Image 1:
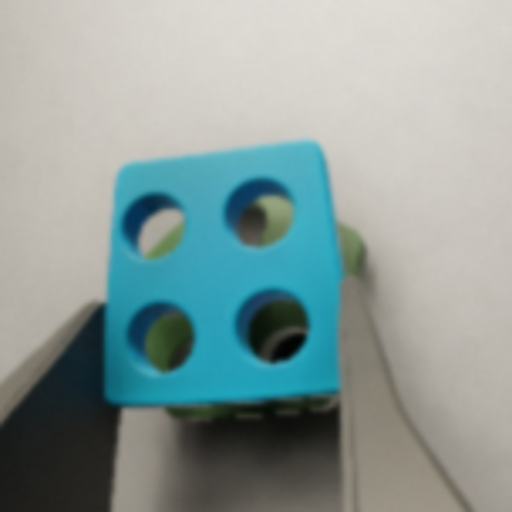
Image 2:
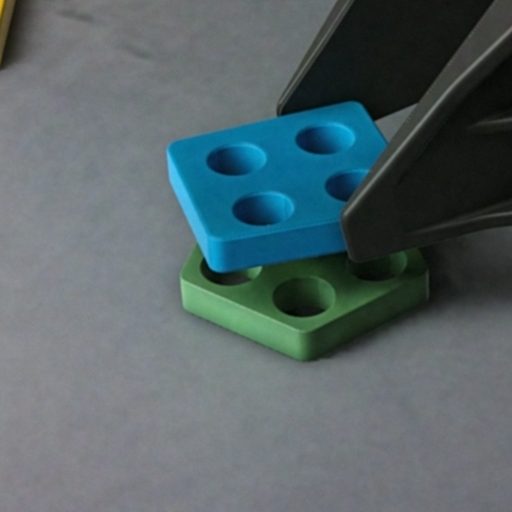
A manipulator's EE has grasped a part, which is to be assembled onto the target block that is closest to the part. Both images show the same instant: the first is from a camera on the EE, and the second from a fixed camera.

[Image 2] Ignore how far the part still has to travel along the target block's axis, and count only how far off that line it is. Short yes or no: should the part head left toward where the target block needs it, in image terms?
No

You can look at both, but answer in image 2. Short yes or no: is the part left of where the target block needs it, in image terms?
Yes

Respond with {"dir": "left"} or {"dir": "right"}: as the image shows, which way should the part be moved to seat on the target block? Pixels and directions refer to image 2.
{"dir": "right"}

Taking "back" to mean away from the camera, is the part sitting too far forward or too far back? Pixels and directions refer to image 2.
too far back

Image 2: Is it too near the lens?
No

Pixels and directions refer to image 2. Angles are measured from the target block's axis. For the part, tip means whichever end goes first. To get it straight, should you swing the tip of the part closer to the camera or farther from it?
farther

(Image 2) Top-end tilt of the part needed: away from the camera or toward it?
The top end needs tilting 4° toward the camera.

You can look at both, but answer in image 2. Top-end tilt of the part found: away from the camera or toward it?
The top end is tilted 4° away from the camera.
